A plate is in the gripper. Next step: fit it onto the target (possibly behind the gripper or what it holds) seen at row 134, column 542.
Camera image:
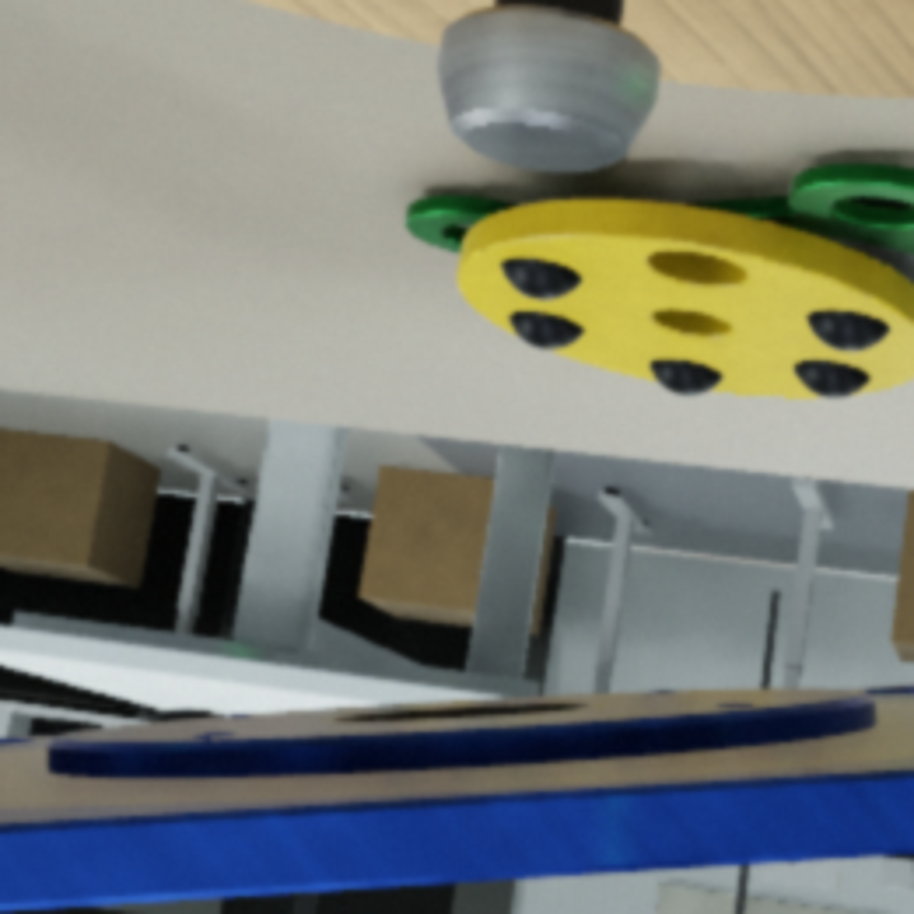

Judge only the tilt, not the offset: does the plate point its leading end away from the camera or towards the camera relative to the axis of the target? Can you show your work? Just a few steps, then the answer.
If it were straight, the plate would be seen about 87° from end-on
It's seen about 92° from end-on
Its tail end leans 92 - 87 = 5° away from the camera, so its leading end points towards the camera
Answer: Towards
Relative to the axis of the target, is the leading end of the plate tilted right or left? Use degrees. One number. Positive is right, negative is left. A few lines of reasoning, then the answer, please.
Leading end at (462, 708)
10 mm back along its center line: (472, 905)
If it were straight, that would be at (432, 904)
The difference has a component of 40.1 px right
At about 19.66 px/mm, that's 40.1 / 19.66 = 2.0 mm
Its tail end leans asin(2.0 / 10) = 12° that way, so its leading end points left
Answer: -12
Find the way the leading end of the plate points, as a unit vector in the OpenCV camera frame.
[-0.05, -1.00, 0.08]
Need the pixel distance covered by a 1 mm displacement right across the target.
18.6
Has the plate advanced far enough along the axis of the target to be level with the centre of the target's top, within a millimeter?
No
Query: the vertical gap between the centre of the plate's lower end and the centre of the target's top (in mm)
31.0
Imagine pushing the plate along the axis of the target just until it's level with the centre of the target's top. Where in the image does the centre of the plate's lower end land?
(550, 136)
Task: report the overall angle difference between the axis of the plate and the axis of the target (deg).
13
